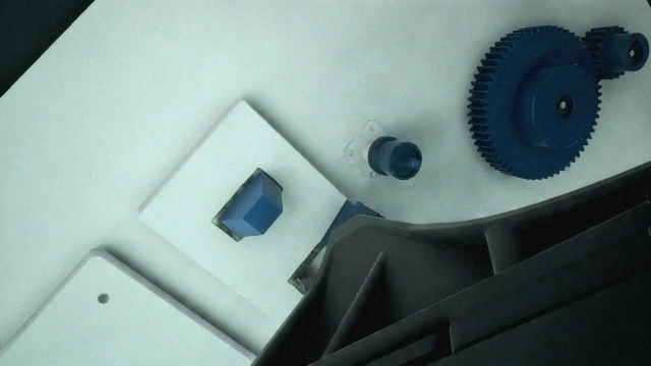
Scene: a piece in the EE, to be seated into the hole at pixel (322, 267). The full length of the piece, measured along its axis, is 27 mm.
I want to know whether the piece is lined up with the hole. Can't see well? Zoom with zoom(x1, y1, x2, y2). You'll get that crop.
zoom(230, 130, 430, 330)
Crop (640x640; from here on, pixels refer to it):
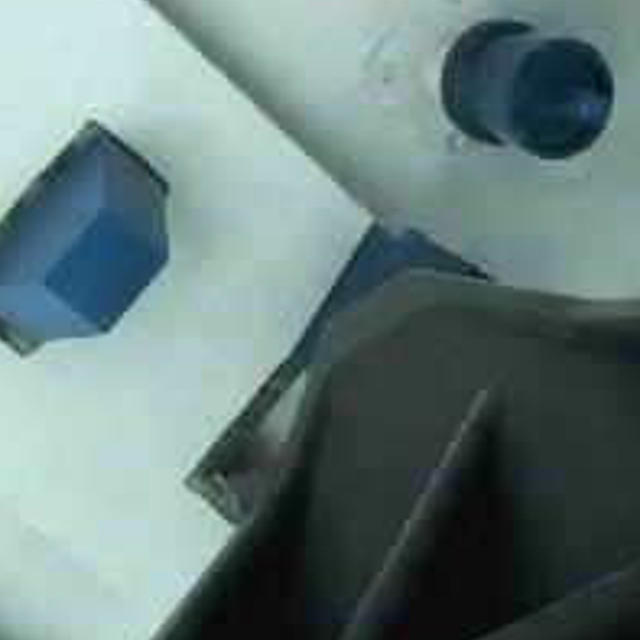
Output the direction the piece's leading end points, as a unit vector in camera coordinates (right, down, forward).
[-0.33, -0.22, 0.92]
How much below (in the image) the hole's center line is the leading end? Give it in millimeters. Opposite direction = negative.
-15.6
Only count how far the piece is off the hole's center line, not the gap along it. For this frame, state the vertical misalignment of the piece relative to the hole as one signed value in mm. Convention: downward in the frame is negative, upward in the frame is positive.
+15.6 mm
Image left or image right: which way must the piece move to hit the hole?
Image left
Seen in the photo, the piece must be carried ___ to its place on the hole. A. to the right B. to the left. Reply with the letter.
B
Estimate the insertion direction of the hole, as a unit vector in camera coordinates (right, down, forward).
[-0.39, -0.19, 0.90]
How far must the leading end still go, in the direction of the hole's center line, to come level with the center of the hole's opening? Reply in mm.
3.0 mm
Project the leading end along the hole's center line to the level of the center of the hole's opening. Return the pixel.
[350, 299]
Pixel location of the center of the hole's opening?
[297, 438]
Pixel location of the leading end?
[361, 306]
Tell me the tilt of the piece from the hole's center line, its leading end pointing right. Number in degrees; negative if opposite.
3
